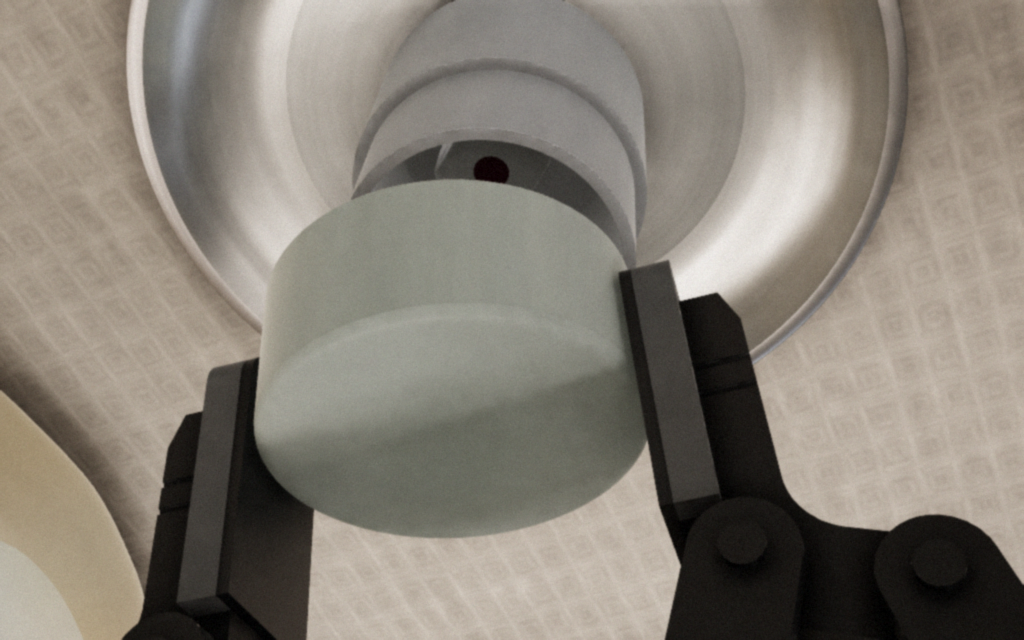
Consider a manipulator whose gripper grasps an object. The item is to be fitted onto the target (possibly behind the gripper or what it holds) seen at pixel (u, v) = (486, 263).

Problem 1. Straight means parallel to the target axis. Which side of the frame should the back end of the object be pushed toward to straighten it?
Left

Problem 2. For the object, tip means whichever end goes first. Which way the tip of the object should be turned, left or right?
It should be turned to the right.

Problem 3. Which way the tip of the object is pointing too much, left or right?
It points too much to the left.

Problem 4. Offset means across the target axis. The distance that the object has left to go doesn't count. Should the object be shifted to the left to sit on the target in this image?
No

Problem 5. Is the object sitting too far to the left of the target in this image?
Yes

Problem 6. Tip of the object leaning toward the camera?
Yes

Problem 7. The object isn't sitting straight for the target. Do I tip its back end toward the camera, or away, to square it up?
Toward
